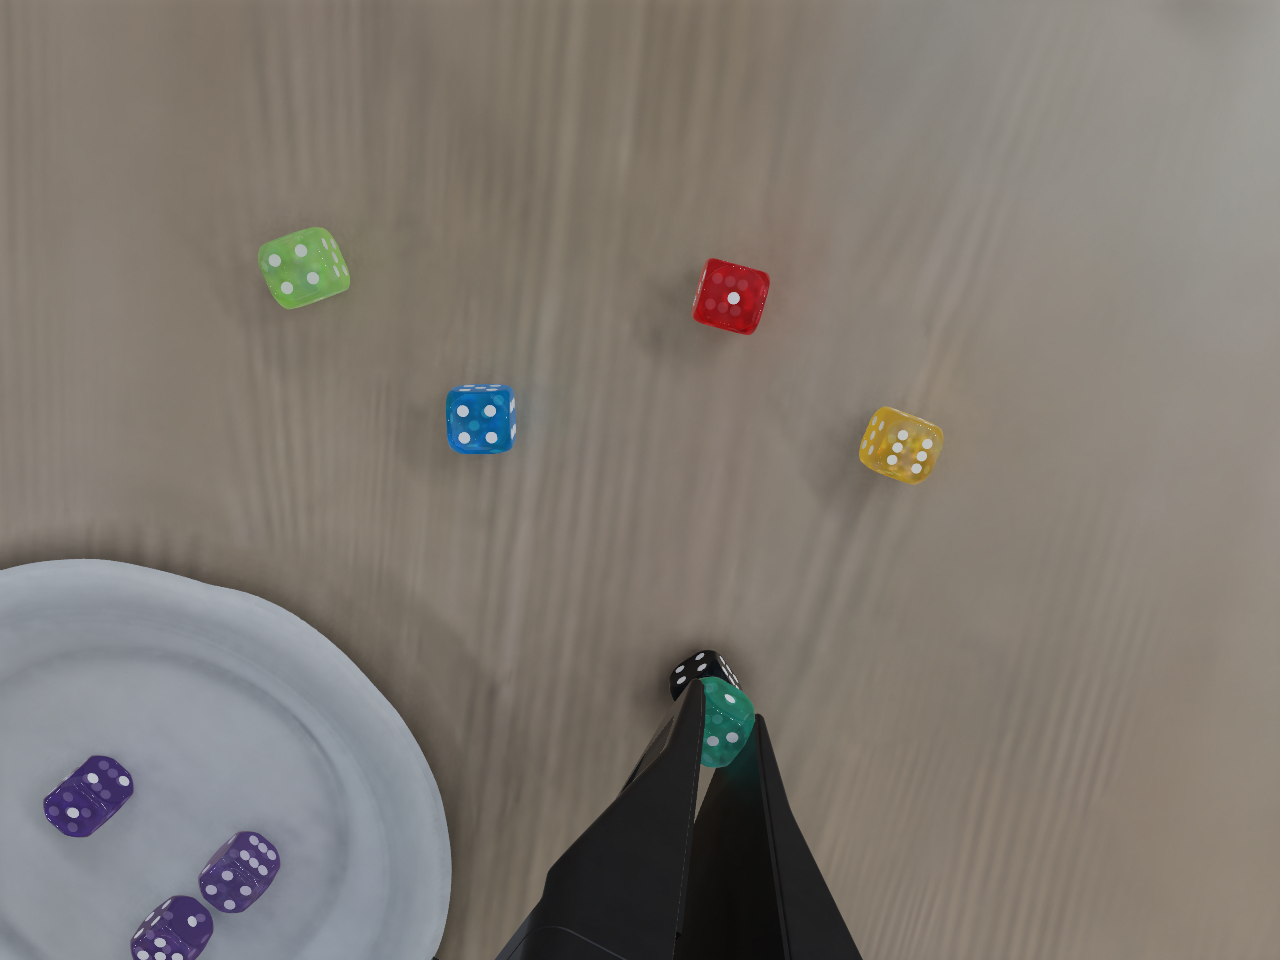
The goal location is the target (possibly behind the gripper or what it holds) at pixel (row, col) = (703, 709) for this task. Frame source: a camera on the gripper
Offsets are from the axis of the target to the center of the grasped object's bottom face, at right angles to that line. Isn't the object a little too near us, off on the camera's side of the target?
Yes
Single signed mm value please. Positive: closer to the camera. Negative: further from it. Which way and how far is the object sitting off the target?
5
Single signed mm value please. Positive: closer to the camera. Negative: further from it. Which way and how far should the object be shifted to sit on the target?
-5
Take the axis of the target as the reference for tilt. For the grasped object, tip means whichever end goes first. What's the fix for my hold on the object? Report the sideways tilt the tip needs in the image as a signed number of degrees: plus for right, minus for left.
-6°
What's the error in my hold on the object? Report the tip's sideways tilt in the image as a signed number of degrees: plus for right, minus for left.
6°
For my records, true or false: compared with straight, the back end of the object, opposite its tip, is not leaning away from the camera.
False
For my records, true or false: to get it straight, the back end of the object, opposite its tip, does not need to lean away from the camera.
True
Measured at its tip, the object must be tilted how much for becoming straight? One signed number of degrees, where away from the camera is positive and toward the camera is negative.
+4°
